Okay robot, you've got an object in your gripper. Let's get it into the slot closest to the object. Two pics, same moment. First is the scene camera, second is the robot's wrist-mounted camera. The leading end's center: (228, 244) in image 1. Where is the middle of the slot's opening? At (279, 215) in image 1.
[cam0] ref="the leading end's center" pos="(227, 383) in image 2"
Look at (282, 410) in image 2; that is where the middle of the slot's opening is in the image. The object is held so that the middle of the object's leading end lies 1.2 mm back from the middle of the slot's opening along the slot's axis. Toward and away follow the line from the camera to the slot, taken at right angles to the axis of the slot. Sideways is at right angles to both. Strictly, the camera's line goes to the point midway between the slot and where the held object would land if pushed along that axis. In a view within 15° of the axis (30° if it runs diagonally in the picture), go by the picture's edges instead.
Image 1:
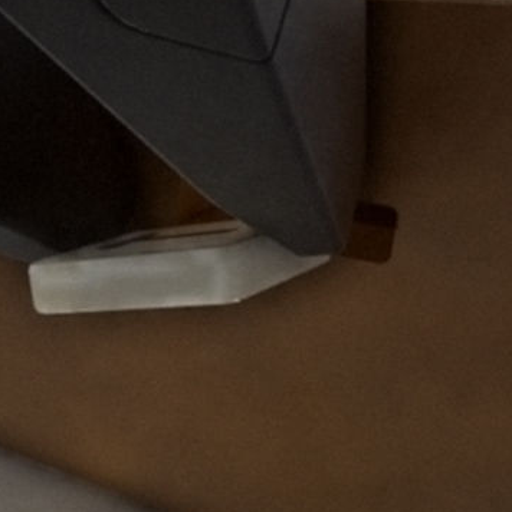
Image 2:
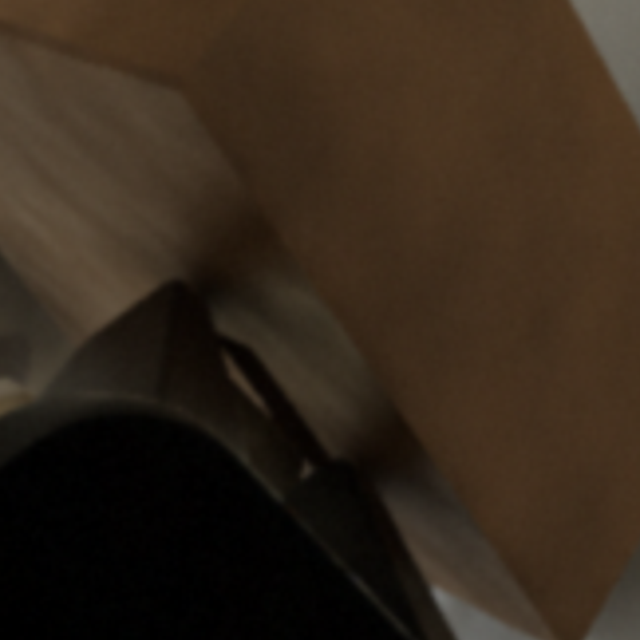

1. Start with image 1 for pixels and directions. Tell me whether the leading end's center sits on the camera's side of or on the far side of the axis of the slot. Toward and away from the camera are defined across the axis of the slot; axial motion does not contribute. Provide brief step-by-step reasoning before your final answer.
Image 1: leading end at (228, 244), slot at (279, 215)
Image 2: leading end at (227, 383), slot at (282, 410)
Let g be the gap along the axis, d the offset away from image 1's camera, and s the offset downward in image 1
s ≈ 0.2 mm
In image 1 it looks 5.1 mm out along the axis: 0.44 g + 0.9 d = 5.1
In image 2 it looks 1.1 mm out along the axis: 0.97 g - 0.04 d + 0.25 s = 1.1
Solving: g = 1.3 mm, d = 5.0 mm
So: Far side

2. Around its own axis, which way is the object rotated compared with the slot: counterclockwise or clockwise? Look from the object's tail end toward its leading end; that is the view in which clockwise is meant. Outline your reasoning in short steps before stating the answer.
Across its leading end, its midline runs from (225, 220) to (232, 268)
Matched to the slot, that would run from (232, 220) to (225, 267)
So it's rolled about 17° counterclockwise
So: Counterclockwise

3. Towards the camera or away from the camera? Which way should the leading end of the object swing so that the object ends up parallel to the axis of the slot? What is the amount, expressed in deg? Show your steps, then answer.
If it were straight, the object would be seen about 29° from end-on
It's seen about 27° from end-on
Its tail end leans 29 - 27 = 2° towards the camera, so its leading end points away from the camera
So: Towards, 2°

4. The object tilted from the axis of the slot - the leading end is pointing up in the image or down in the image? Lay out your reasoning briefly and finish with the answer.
Leading end at (228, 244)
10 mm back along its center line: (176, 263)
If it were straight, that would be at (177, 271)
The difference has a component of 7.6 px up in the image
At about 11.55 px/mm, that's 7.6 / 11.55 = 0.7 mm
Its tail end leans asin(0.7 / 10) = 4° that way, so its leading end points down in the image
So: Down
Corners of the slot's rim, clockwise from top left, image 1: (180, 170), (399, 206), (389, 265), (175, 223)
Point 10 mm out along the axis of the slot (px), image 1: (229, 241)
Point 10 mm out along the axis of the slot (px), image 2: (211, 513)
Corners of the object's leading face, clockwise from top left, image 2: (140, 305), (169, 307), (314, 461), (283, 456)
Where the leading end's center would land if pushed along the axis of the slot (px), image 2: (236, 371)
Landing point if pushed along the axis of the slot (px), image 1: (234, 241)
